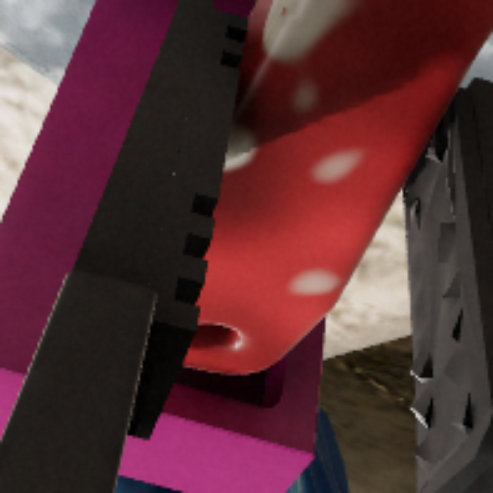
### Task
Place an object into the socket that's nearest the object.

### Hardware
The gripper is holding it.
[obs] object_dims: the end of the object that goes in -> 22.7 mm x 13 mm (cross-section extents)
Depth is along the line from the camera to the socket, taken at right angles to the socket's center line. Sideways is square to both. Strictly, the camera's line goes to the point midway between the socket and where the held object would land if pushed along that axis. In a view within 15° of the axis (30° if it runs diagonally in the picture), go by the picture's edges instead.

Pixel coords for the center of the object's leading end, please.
[201, 331]
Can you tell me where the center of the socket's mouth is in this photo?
[212, 347]
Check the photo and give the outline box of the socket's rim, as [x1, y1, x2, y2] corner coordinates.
[126, 285, 290, 412]
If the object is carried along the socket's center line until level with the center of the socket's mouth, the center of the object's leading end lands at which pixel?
[197, 338]
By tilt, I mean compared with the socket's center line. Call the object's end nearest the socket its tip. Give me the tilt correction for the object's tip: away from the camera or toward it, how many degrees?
Toward the camera, 3°
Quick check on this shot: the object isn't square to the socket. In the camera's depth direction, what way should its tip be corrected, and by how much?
Toward the camera, 3°
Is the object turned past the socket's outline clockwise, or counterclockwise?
counterclockwise
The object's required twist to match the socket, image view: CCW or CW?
CW
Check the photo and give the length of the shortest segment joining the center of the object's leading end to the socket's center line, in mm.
2.6
